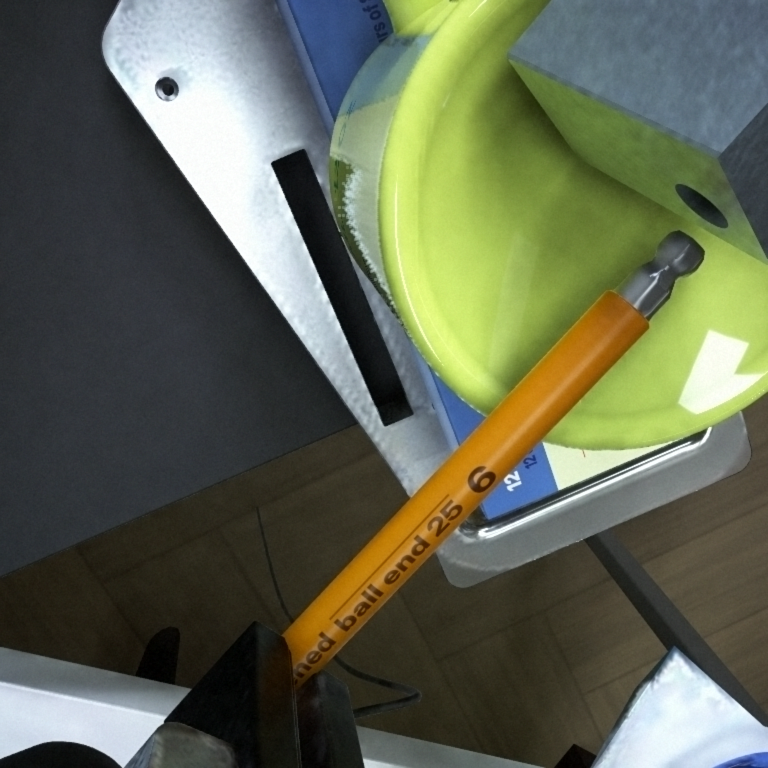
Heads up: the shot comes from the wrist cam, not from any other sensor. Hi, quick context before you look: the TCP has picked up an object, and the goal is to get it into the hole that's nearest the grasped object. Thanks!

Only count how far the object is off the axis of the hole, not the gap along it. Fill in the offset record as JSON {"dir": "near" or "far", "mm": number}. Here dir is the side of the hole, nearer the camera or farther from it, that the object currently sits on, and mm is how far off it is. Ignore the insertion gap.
{"dir": "far", "mm": 6.9}
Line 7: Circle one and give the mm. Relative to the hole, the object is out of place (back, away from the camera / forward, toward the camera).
Back, away from the camera, 6.9 mm
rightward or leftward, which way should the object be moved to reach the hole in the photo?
leftward
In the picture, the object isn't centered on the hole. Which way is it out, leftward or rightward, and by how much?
Rightward, 2.2 mm
